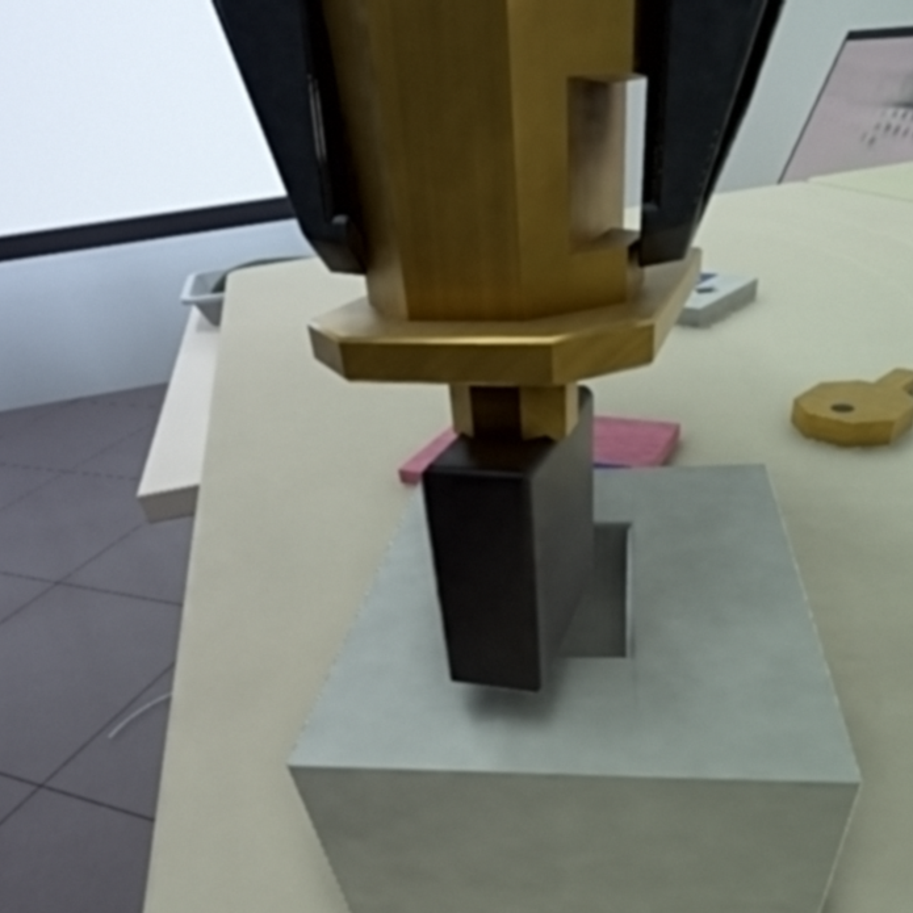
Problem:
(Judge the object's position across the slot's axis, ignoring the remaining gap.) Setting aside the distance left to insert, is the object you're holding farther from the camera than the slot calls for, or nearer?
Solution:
Nearer
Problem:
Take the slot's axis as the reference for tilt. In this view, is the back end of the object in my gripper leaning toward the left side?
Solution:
No
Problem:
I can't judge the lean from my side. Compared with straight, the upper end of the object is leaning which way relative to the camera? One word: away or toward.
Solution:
away
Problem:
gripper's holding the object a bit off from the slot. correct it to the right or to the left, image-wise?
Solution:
to the right
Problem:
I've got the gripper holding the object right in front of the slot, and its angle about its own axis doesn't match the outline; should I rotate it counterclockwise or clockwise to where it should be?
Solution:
Rotate it 10° counterclockwise.
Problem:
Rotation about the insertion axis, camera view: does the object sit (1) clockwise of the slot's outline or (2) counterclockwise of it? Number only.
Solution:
1
